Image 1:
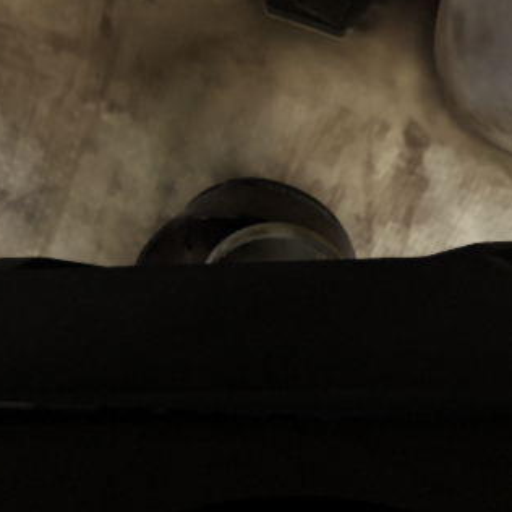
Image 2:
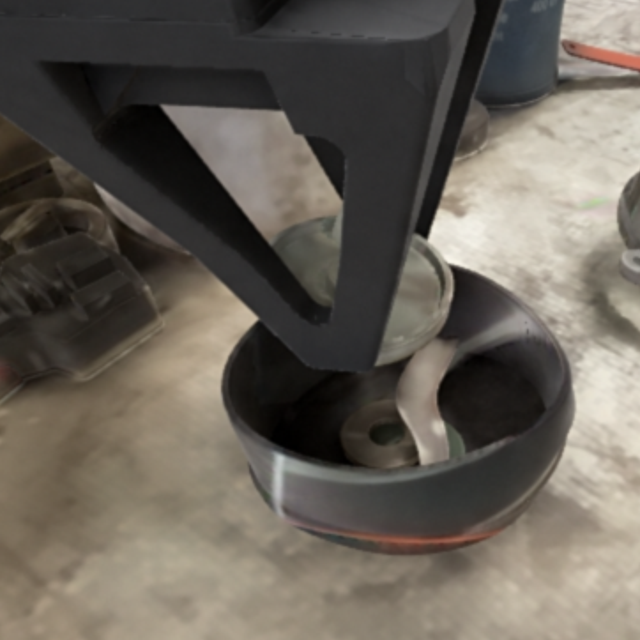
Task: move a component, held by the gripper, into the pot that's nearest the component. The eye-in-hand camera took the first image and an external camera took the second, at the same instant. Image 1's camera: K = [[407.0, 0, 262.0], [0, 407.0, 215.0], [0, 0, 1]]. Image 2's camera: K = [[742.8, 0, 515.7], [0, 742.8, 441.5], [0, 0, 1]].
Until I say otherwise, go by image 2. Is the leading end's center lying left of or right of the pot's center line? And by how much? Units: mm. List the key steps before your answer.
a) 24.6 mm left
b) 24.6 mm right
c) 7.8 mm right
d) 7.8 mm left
Leading end at (356, 296), pot at (399, 356)
Gap along the axis ≈ 4.6 mm
Pushed straight in, it lands at (358, 312)
Its miss has a component of 35.0 px left
Scale that way ≈ 4.48 px/mm
Offset = 35.0 / 4.48 = 7.8 mm
So: d
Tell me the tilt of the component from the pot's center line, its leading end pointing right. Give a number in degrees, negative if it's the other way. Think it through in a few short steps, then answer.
Leading end at (356, 296)
10 mm back along its center line: (357, 262)
If it were straight, that would be at (350, 260)
The difference has a component of 6.8 px right
At about 4.68 px/mm, that's 6.8 / 4.68 = 1.5 mm
Its rear end leans asin(1.5 / 10) = 9° that way, so its leading end points left
So: -9
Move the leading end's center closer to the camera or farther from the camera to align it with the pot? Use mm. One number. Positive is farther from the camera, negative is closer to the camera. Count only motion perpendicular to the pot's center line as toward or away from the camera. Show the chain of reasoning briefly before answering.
Image 2: leading end at (356, 296), pot at (399, 356)
Image 1: leading end at (274, 291), pot at (236, 325)
Let g be the gap along the axis, d the offset away from image 2's camera, and s the offset to the right in image 2
s ≈ -7.8 mm
In image 2 it looks 14.3 mm out along the axis: 0.74 g + 0.67 d + 0.02 s = 14.3
In image 1 it looks -11.5 mm out along the axis: 0.49 g - 0.5 d + 0.71 s = -11.5
Solving: g = 4.6 mm, d = 16.5 mm
So: -16.5
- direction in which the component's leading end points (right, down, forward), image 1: [0.06, -0.39, 0.92]
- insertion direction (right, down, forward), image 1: [0.04, -0.24, 0.97]
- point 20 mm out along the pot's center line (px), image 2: (391, 282)
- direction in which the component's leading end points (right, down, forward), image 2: [-0.20, 0.60, 0.77]
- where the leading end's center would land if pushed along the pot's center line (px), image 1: (274, 284)
